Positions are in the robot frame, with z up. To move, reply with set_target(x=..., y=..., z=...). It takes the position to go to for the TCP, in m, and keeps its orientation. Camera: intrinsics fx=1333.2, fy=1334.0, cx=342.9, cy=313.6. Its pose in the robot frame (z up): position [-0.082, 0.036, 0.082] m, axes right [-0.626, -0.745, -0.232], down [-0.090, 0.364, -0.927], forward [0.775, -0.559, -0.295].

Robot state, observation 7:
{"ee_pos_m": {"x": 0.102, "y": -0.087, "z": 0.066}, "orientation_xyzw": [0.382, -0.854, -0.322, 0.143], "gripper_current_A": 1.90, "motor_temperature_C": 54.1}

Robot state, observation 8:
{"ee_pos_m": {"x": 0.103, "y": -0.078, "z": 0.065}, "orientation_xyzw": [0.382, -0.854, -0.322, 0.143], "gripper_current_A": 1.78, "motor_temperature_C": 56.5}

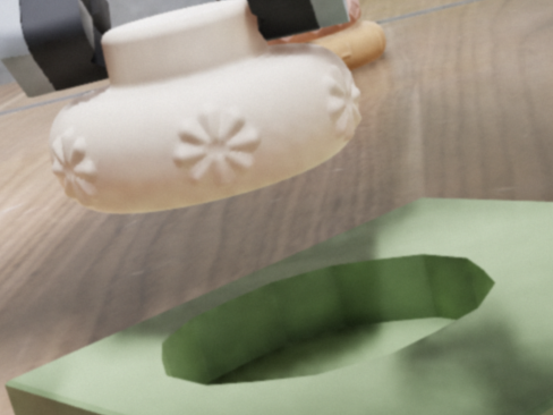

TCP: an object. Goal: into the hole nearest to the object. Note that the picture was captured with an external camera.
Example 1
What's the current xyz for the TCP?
{"x": 0.103, "y": -0.078, "z": 0.065}
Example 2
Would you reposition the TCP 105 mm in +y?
set_target(x=0.103, y=0.027, z=0.065)
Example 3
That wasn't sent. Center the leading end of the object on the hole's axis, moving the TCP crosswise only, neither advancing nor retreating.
set_target(x=0.078, y=-0.074, z=0.065)
